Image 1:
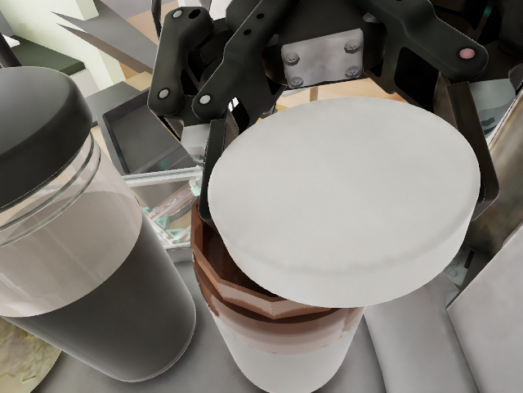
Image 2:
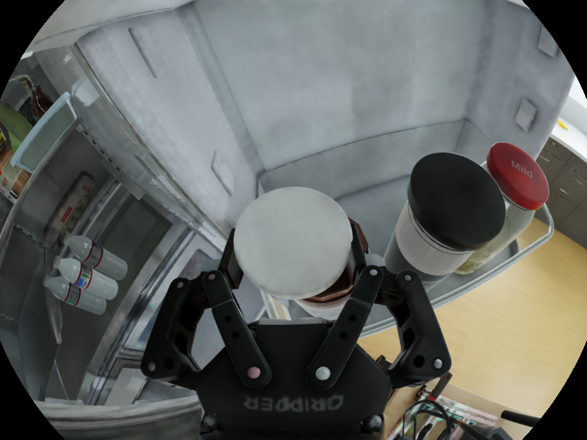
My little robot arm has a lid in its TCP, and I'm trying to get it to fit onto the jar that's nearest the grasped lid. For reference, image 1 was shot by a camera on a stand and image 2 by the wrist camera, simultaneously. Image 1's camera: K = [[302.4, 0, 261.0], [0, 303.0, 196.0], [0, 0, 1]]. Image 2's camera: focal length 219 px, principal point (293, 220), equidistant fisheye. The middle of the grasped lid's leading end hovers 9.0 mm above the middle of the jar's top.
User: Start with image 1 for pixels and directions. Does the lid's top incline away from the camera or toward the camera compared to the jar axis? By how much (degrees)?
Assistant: 2° away
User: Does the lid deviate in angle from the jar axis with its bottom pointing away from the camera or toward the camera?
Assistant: toward
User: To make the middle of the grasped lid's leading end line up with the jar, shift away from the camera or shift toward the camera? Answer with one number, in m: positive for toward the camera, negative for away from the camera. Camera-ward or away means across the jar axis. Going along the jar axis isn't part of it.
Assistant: -0.001
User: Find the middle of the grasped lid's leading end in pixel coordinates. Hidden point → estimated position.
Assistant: (331, 197)
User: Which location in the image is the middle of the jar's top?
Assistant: (281, 210)
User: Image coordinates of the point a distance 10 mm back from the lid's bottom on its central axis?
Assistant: (329, 174)
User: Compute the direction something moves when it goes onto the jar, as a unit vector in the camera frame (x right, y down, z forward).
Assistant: [0.08, 0.68, 0.73]
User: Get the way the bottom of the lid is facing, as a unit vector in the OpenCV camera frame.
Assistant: [0.23, 0.70, 0.68]
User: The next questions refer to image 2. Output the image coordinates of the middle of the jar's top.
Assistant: (319, 249)
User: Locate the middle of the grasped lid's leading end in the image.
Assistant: (293, 244)
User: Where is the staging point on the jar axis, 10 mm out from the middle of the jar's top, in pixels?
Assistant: (318, 243)
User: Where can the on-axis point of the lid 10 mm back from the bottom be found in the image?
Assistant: (292, 237)
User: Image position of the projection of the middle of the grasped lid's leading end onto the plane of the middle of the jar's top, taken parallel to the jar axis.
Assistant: (296, 249)
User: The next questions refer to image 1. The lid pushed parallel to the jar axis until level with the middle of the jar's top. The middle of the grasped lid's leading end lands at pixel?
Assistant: (329, 215)
